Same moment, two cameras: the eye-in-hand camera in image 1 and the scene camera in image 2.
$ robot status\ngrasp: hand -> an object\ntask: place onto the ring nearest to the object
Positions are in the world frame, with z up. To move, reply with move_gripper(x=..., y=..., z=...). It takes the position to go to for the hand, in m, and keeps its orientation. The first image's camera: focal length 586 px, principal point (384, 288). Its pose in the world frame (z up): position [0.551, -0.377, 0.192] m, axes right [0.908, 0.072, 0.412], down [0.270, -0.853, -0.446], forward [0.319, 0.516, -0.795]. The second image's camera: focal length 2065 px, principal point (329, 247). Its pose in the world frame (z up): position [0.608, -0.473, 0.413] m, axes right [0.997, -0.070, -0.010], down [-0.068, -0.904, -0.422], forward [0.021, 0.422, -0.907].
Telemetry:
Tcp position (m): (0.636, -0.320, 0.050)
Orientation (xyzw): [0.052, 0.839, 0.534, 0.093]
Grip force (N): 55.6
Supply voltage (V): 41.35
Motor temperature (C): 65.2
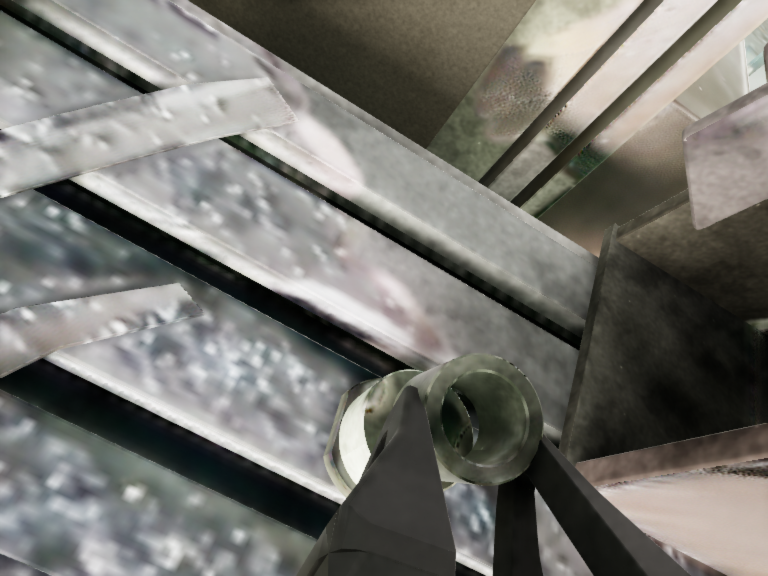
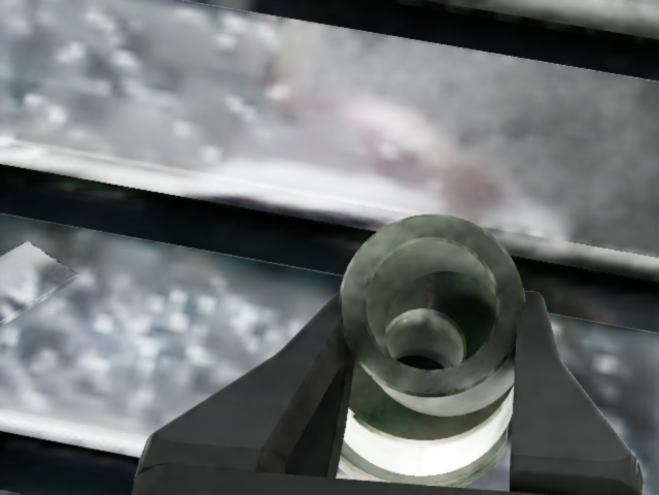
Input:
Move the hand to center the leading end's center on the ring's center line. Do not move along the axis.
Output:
move_gripper(x=0.632, y=-0.321, z=0.050)

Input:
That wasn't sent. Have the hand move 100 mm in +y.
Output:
move_gripper(x=0.636, y=-0.220, z=0.050)
